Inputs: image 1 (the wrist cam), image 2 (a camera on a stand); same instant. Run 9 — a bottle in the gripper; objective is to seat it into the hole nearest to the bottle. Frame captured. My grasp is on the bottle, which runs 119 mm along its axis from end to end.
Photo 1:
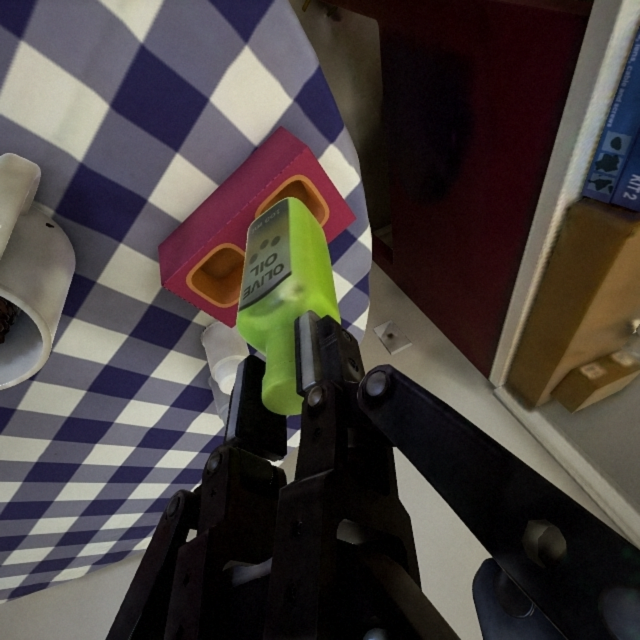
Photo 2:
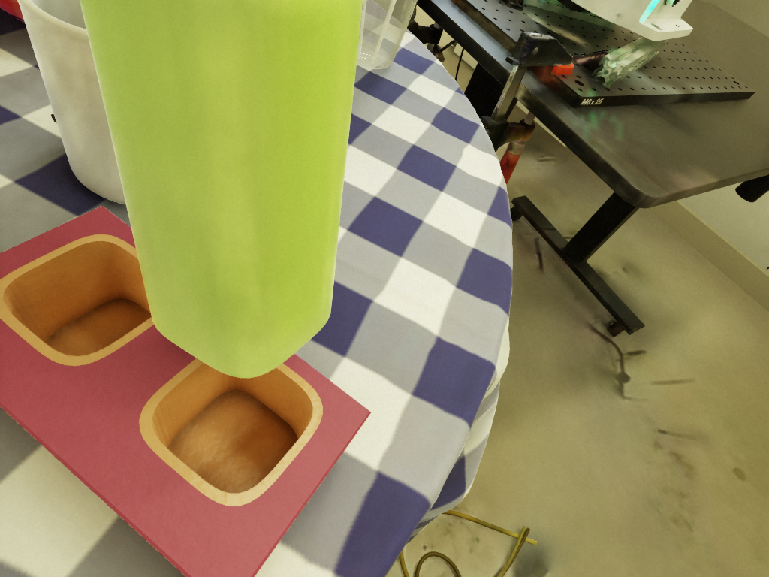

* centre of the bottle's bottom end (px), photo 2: [247, 318]
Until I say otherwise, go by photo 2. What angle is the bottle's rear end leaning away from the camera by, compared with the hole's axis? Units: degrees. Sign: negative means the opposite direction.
15
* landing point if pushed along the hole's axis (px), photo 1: [272, 212]
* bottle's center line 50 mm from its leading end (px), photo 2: [239, 146]
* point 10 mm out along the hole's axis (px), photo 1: [298, 221]
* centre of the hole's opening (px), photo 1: [293, 215]
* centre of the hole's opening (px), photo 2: [237, 412]
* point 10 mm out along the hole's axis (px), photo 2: [237, 400]
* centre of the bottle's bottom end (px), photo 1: [287, 233]
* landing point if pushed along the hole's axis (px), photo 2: [243, 367]
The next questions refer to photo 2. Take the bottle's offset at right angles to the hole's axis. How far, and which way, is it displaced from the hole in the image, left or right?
1.2 mm right
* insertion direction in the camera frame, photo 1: [-0.38, -0.63, 0.68]
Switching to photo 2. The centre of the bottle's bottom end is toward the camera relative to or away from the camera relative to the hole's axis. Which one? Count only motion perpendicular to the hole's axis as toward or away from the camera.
away
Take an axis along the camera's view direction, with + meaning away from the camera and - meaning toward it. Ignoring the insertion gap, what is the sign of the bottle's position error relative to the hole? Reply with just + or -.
+
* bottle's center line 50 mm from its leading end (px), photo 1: [291, 282]
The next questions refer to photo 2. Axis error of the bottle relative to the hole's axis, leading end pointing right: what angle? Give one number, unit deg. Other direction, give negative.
4
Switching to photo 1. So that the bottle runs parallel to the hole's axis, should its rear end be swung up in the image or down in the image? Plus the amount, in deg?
up, 1°
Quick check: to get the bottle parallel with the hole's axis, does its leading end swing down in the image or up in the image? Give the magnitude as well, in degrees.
down, 1°
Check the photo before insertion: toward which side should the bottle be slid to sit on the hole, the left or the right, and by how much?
The right, 14.9 mm
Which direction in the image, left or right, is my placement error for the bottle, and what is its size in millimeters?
Left, 14.9 mm
